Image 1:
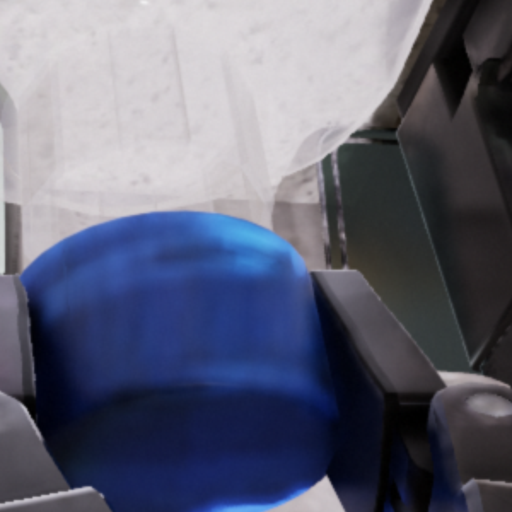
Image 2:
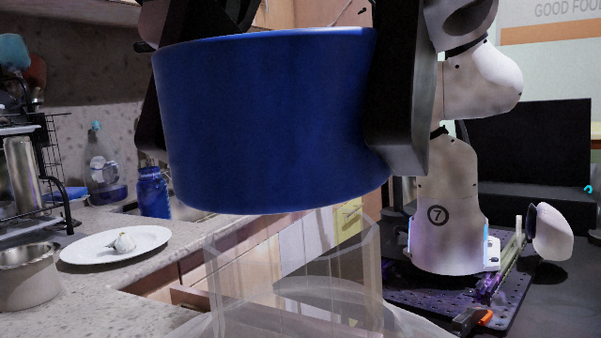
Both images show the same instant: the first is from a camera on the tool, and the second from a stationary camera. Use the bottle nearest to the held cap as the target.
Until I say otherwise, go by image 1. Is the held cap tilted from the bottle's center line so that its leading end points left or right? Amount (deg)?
0°
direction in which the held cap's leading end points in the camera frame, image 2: [0.09, 0.97, 0.23]
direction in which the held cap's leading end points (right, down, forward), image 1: [-0.03, -0.84, 0.54]
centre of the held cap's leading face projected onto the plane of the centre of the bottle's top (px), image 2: (288, 233)
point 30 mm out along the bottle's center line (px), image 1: (167, 403)
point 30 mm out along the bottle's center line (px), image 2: (278, 83)
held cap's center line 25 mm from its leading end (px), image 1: (175, 459)
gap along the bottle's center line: 1.1 cm
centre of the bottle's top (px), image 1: (146, 227)

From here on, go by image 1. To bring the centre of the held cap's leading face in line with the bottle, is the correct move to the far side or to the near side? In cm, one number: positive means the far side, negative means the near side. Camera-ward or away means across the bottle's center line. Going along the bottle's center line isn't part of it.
-0.2

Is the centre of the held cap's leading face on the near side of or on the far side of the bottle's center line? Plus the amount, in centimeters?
far side, 0.2 cm
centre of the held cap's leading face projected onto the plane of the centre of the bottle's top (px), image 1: (149, 238)

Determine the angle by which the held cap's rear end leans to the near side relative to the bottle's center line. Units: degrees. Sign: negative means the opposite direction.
-3

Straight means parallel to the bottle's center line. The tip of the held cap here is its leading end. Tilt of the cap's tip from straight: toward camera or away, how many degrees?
Toward, 3°
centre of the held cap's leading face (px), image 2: (284, 179)
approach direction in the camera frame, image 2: [0.08, 0.98, 0.18]
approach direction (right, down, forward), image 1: [-0.02, -0.81, 0.59]
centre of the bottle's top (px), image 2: (290, 229)
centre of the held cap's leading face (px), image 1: (156, 299)

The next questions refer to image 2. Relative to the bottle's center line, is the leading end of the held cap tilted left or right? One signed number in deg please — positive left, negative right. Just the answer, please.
-1
